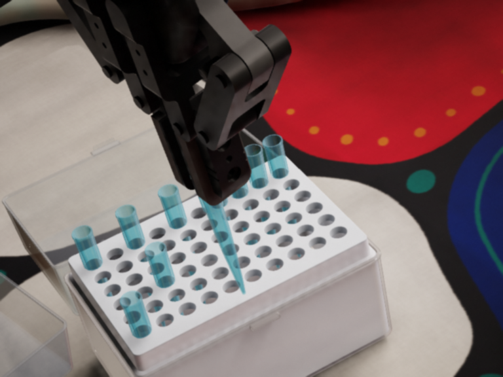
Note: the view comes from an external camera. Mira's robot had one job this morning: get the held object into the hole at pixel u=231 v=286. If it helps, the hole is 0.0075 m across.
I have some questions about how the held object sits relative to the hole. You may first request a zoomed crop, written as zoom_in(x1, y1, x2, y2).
zoom_in(180, 230, 310, 360)
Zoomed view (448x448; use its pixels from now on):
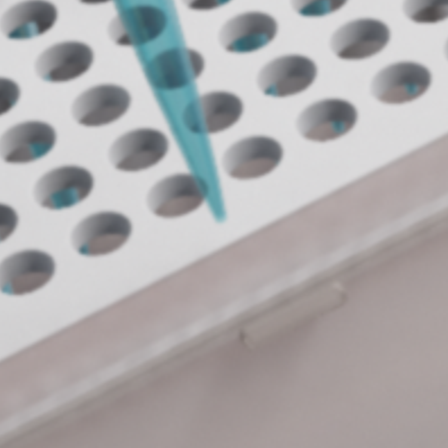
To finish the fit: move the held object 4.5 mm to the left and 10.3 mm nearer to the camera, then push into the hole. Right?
Not yet. That move goes the wrong way. Tilt the held object's back end 3° to the right and 5° further from the camera, pivoting on its leading end. Shift the held object 4.5 mm to the left and 10.3 mm further from the camera. Then guide it straight in.
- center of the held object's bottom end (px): (221,218)
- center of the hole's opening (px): (175,194)
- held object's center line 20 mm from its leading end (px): (181,107)
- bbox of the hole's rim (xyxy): [145, 173, 206, 216]
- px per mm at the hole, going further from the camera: 5.4
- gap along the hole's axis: 3.5 mm
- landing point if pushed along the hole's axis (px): (226,239)
